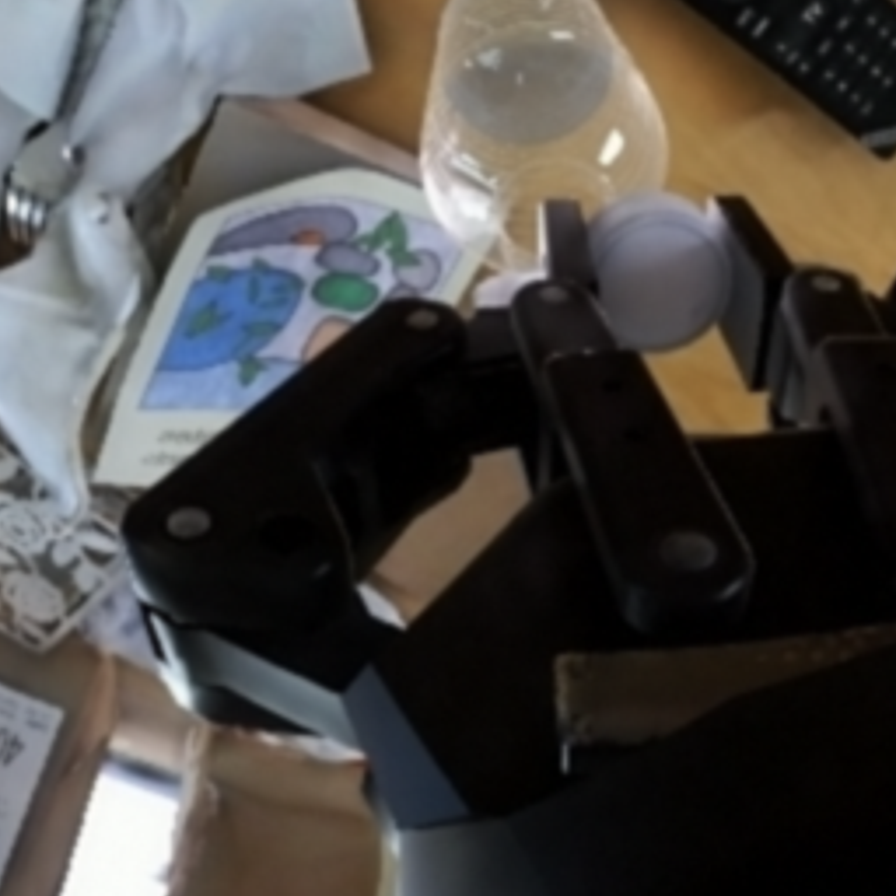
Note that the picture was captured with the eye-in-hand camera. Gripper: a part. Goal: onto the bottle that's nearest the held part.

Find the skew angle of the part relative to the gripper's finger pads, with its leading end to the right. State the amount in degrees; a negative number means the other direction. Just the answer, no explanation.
0.1
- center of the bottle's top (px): (554, 219)
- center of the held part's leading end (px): (646, 264)
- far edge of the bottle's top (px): (570, 274)
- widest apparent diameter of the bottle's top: 130 px
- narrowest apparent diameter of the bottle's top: 117 px
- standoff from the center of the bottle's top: 28 mm
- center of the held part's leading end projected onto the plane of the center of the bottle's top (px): (624, 204)
